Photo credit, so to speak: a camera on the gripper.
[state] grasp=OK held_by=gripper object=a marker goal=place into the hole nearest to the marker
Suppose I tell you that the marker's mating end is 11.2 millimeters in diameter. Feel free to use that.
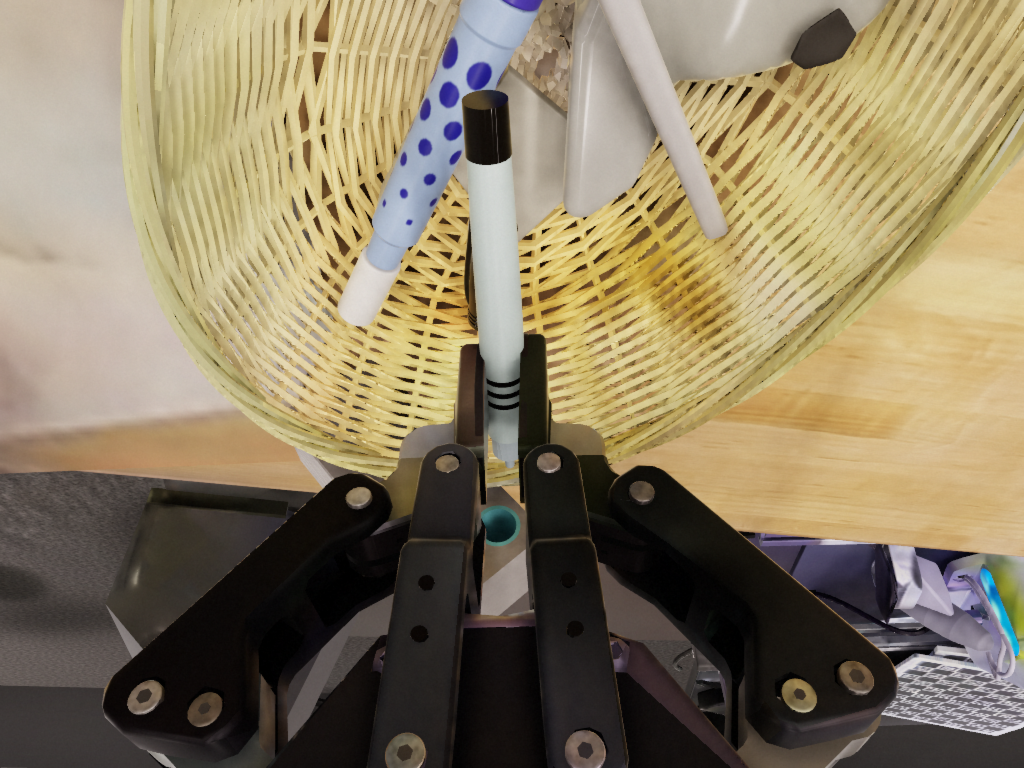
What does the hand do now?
Tilt the marker's tail end 6.5 degrees to the near side, pivoting on its leading end. Shift the marker 5.3 mm left and 0.6 mm to the near side. Then guide it straight in.
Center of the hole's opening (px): (497, 525)
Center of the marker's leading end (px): (510, 466)
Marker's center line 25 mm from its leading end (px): (506, 407)
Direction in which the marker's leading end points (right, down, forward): [0.04, 0.71, 0.70]
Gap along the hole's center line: 33.8 mm
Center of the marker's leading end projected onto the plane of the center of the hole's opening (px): (513, 522)
